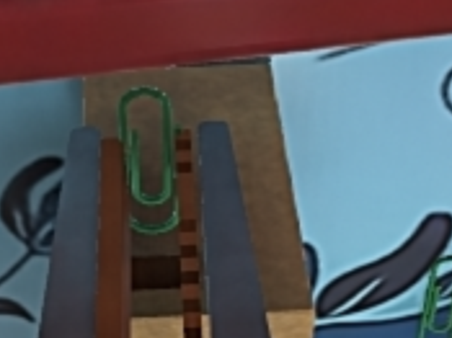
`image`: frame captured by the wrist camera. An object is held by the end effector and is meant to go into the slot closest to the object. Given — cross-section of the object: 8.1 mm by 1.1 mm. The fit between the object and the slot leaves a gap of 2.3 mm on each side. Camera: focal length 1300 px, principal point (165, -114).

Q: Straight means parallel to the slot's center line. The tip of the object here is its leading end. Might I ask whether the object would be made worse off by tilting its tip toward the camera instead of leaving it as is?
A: No

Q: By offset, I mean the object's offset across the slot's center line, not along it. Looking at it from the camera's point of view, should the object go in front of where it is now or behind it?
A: front

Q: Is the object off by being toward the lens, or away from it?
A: Away from the lens, 1.9 mm.
